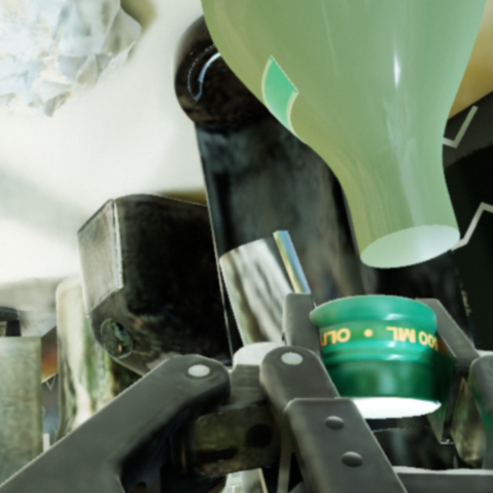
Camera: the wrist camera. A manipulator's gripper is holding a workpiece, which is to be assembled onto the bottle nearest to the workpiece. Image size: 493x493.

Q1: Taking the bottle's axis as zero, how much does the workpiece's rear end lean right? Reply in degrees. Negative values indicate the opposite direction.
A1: -9
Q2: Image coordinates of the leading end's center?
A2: [370, 314]
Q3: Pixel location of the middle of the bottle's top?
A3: [409, 247]
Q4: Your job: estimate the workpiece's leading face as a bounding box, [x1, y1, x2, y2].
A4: [307, 293, 435, 332]
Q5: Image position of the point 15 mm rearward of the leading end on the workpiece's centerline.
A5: [372, 374]
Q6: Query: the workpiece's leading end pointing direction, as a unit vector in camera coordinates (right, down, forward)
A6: [0.03, -0.94, 0.35]
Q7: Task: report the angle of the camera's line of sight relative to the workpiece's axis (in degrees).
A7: 72
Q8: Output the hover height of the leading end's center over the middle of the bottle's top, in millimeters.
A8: 15.7
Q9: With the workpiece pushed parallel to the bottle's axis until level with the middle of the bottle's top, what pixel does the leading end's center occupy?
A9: [358, 256]
